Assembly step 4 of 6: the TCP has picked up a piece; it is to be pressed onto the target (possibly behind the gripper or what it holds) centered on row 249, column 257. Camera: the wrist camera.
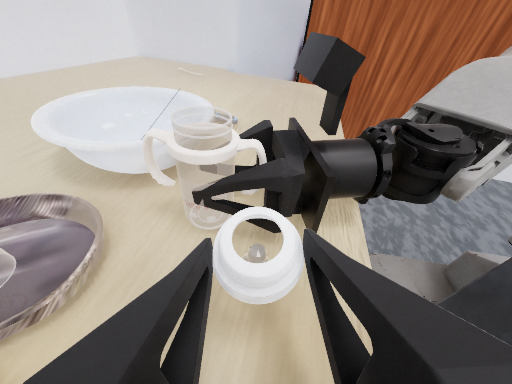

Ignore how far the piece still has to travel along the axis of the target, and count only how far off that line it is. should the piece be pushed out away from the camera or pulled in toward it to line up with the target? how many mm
pushed out away from the camera, 7.2 mm
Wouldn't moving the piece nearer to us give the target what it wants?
No
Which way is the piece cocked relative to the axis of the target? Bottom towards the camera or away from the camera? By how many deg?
Away, 14°
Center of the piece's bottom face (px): (257, 253)
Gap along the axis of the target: 6.6 mm
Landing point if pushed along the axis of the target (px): (256, 259)
